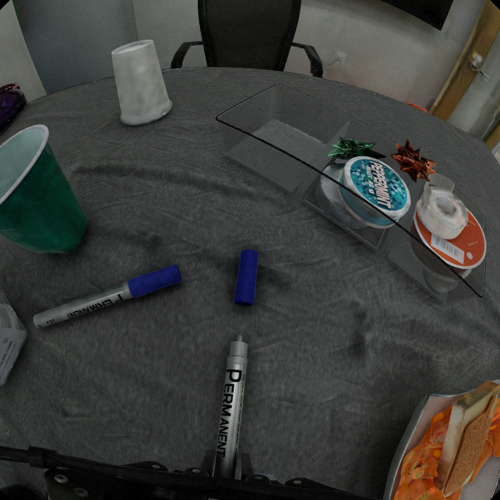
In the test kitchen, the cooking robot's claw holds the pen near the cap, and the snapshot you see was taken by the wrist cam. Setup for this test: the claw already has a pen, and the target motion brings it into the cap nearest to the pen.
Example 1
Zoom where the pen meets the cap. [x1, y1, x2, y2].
[170, 280, 290, 400]
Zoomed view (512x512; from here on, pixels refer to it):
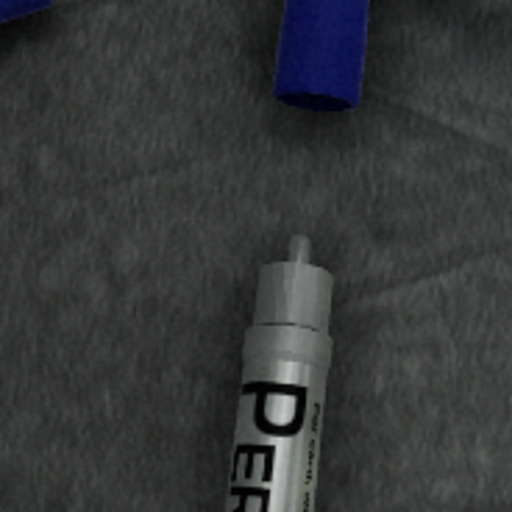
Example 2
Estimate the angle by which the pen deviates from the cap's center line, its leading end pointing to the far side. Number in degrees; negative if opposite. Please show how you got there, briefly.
If it were straight, the pen would be seen about 85° from end-on
It's seen about 69° from end-on
Its rear end leans 85 - 69 = 16° to the near side, so its leading end points to the far side
So: 16
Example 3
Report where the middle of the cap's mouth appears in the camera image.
(315, 101)
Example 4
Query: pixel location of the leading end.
(301, 234)
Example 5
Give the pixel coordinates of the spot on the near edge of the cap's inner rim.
(316, 93)
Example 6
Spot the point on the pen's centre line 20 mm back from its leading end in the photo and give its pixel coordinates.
(289, 340)
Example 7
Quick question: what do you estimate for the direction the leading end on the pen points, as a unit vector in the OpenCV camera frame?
[0.09, -0.75, 0.66]
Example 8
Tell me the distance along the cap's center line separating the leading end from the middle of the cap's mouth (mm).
25.8
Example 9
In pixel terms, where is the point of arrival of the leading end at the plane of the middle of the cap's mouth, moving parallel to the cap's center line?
(317, 97)
